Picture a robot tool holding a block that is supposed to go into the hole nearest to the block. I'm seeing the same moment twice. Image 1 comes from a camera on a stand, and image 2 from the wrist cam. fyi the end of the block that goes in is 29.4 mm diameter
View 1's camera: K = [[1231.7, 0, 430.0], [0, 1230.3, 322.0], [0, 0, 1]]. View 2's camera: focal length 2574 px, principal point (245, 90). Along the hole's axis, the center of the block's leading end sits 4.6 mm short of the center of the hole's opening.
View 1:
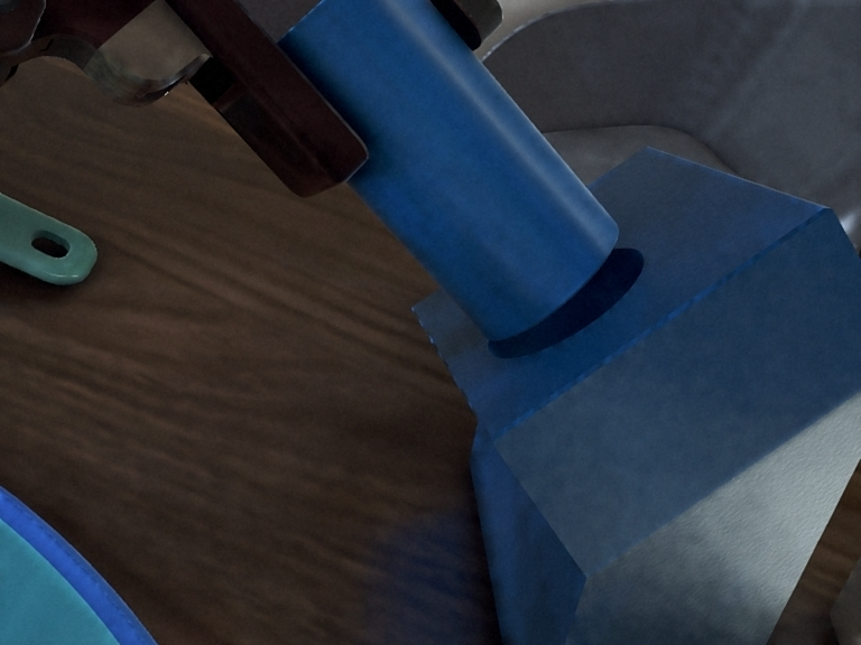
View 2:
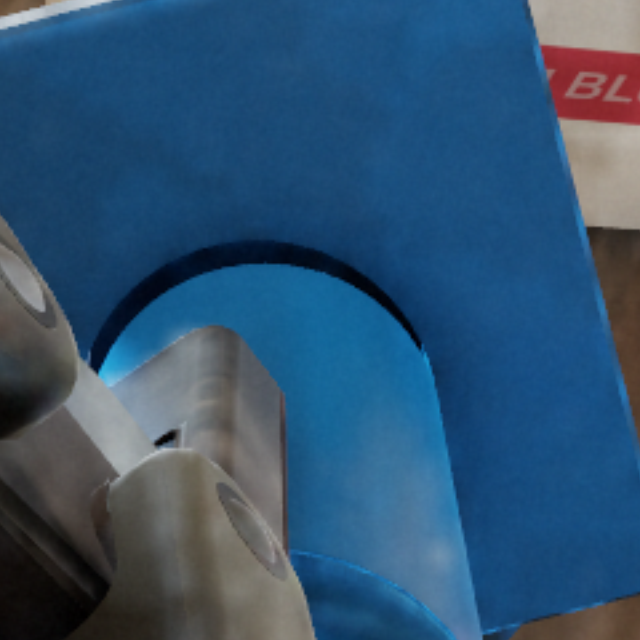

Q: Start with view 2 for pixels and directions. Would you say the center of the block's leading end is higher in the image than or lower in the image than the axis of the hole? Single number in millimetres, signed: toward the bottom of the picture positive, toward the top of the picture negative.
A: 0
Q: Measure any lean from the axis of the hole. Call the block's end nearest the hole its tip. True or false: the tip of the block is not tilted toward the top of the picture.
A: False
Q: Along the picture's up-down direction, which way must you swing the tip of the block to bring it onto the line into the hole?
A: Downward
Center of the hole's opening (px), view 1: (564, 301)
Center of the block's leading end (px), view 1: (551, 281)
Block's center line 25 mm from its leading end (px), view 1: (455, 172)
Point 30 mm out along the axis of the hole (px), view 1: (470, 158)
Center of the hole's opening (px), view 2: (257, 419)
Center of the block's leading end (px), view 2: (264, 430)
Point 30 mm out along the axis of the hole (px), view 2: (258, 507)
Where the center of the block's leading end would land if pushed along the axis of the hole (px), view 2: (264, 418)
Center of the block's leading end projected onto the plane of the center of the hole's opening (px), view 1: (565, 302)
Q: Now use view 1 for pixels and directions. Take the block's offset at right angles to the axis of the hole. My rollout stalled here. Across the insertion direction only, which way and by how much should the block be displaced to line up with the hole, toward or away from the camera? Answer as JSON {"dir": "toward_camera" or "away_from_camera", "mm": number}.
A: {"dir": "away_from_camera", "mm": 1}
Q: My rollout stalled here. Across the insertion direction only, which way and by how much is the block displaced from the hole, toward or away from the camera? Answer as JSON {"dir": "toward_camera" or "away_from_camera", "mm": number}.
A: {"dir": "toward_camera", "mm": 1}
